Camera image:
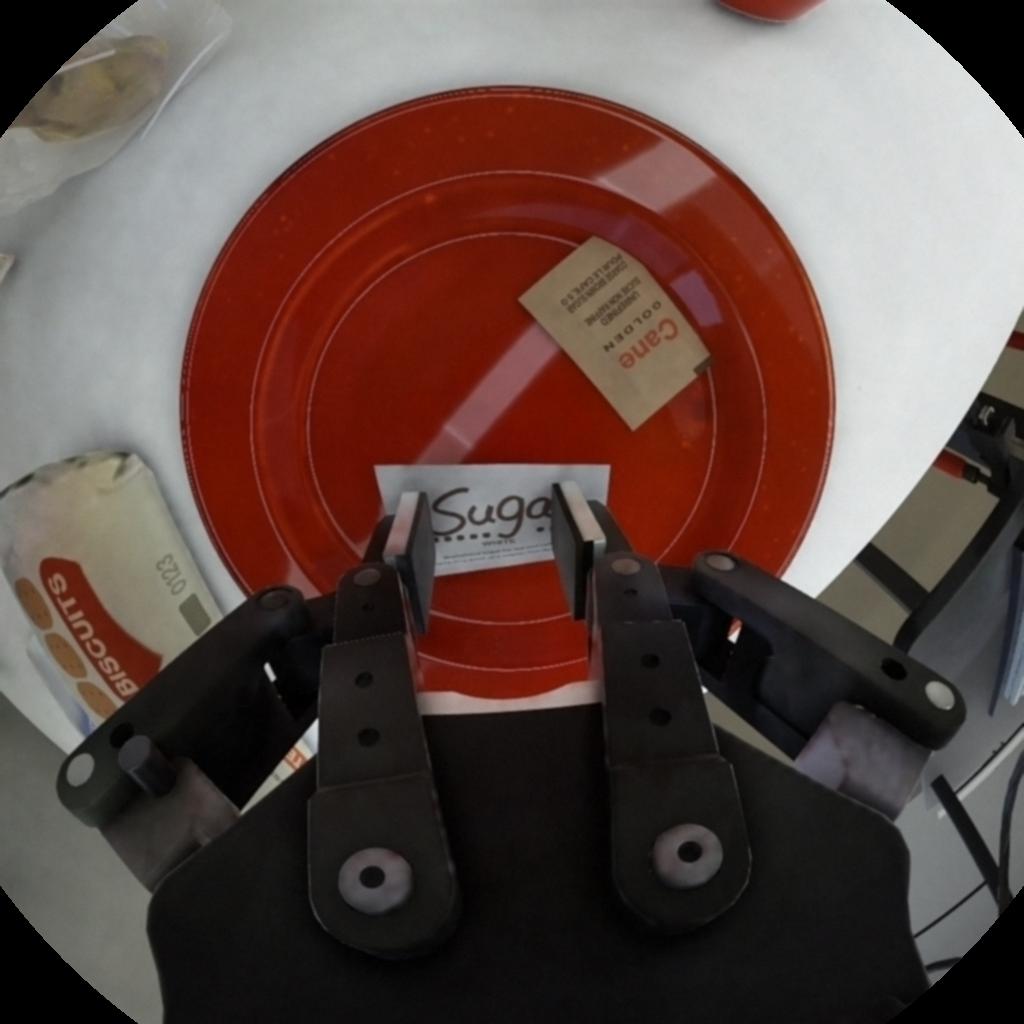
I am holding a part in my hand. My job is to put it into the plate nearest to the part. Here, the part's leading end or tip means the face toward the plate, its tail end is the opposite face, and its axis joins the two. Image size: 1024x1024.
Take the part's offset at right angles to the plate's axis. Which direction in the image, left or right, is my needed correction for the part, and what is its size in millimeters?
Right, 2.2 mm

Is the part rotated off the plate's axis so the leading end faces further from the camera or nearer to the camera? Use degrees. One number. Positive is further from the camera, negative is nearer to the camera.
-12.5

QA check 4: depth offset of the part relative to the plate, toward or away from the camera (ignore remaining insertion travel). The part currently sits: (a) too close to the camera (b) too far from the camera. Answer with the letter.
b

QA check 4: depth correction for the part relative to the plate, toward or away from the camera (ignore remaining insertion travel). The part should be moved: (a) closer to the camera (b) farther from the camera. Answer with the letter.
a
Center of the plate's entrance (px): [500, 460]
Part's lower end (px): [494, 518]
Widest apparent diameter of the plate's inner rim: 629 px
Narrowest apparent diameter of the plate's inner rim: 601 px
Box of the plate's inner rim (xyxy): [183, 97, 811, 702]
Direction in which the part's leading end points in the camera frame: [-0.05, -0.61, 0.79]
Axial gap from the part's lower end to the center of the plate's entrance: 22.0 mm
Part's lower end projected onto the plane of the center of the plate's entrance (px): [494, 489]
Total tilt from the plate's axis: 12.5 deg
